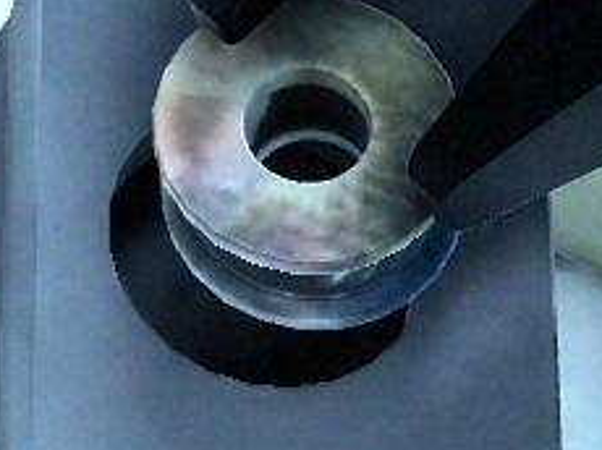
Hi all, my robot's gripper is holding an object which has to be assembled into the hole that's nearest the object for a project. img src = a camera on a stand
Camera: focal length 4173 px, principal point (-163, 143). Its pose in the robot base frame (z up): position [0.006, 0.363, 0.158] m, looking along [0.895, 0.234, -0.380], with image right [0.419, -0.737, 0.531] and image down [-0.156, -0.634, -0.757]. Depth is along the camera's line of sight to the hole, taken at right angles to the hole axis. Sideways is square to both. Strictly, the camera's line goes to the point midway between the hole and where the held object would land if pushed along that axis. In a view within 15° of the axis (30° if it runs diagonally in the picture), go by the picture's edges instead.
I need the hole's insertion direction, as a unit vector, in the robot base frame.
[0.69, 0.00, -0.73]

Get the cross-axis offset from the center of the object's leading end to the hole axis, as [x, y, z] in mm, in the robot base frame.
[-2.0, 0.8, -1.9]

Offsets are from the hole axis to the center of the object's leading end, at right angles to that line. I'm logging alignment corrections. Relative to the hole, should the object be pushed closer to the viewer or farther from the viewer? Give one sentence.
It should be pushed closer to the viewer.

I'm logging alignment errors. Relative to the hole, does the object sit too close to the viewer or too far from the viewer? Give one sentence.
It sits too far from the viewer.

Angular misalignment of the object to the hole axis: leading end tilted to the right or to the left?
right

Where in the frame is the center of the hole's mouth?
(268, 238)

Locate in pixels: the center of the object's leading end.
(311, 194)

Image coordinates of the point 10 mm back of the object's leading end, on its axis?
(319, 133)

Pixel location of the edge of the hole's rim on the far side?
(327, 109)

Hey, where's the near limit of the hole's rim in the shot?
(206, 372)

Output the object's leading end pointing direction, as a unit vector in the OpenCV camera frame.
[0.04, 0.45, 0.89]

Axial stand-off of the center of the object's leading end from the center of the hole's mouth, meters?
0.0048 m

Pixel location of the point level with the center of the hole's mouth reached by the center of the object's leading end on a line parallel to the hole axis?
(298, 221)

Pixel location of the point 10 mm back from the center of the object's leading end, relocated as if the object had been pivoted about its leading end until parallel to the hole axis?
(339, 134)

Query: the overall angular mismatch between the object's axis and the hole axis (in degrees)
8°
